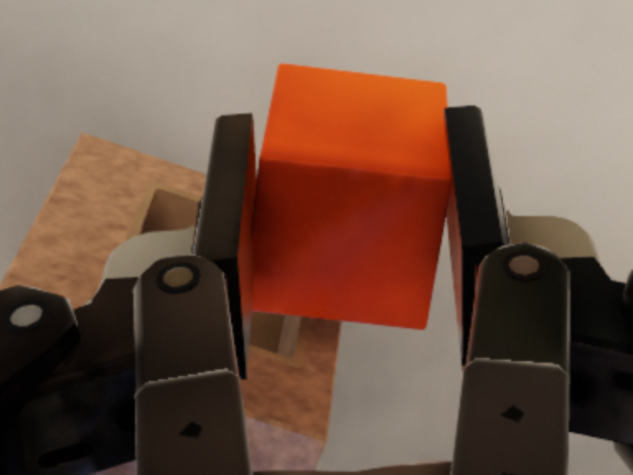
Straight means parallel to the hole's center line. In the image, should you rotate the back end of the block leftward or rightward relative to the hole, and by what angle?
Rightward, 12°
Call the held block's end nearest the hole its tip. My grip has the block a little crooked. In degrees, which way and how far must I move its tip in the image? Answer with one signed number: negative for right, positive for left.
12°
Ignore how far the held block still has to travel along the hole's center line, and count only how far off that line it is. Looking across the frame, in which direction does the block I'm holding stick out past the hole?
To the right.
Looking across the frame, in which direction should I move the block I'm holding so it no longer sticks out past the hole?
To the left.
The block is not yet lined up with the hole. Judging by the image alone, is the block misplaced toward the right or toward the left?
Toward the right
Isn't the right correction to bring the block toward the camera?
No
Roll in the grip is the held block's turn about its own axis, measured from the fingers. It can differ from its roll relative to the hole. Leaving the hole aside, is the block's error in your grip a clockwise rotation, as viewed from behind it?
Yes
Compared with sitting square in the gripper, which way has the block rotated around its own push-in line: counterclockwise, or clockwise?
It has rotated clockwise, by 3 degrees.
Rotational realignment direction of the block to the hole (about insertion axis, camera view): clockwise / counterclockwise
clockwise
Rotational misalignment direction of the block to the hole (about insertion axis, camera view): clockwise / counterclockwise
counterclockwise
